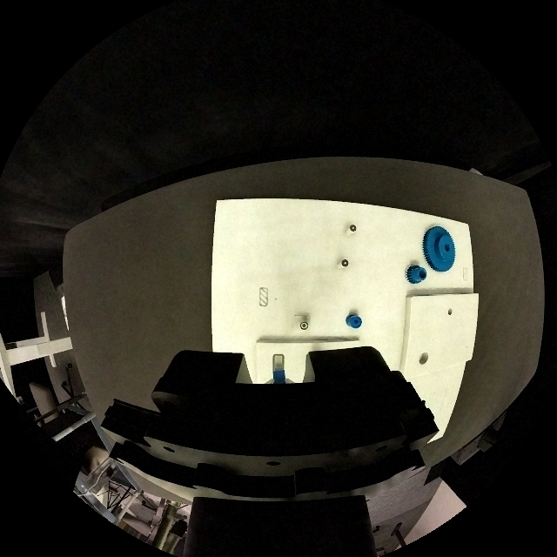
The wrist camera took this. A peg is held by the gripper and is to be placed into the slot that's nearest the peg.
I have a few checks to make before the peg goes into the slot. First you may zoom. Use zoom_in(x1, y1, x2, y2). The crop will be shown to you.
zoom_in(240, 310, 340, 410)
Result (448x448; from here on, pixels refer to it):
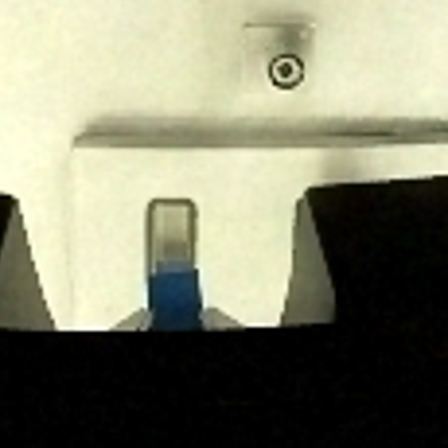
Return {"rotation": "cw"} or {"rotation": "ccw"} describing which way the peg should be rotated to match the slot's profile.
{"rotation": "cw"}
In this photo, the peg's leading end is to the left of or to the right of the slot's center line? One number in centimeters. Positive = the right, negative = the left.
0.14
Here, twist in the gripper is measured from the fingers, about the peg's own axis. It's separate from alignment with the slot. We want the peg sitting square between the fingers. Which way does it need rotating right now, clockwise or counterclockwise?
It needs rotating clockwise, by 6°.
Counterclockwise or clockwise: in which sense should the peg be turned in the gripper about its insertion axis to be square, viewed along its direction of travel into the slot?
Clockwise
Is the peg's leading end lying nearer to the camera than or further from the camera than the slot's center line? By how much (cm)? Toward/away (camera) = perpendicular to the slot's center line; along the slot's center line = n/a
0.44 cm nearer
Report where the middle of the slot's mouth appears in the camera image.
(171, 243)
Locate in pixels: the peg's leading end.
(178, 304)
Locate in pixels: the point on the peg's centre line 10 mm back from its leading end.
(179, 323)
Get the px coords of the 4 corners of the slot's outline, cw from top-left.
(155, 206), (187, 207), (186, 280), (155, 279)
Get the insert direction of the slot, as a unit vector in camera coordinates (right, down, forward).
[0.00, 0.04, 1.00]
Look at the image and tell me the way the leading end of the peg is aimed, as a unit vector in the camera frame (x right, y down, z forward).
[-0.01, 0.10, 0.99]
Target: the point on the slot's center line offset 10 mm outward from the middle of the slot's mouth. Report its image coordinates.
(171, 259)
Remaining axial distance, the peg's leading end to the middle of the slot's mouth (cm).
Can't tell exactly at this size: probably 3.00 to 5.40 cm. A closer look would settle it.
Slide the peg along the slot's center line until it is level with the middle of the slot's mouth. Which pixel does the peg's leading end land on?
(177, 227)
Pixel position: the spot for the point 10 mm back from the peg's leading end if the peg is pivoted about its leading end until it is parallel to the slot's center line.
(178, 326)
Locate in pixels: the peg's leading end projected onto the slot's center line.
(170, 323)
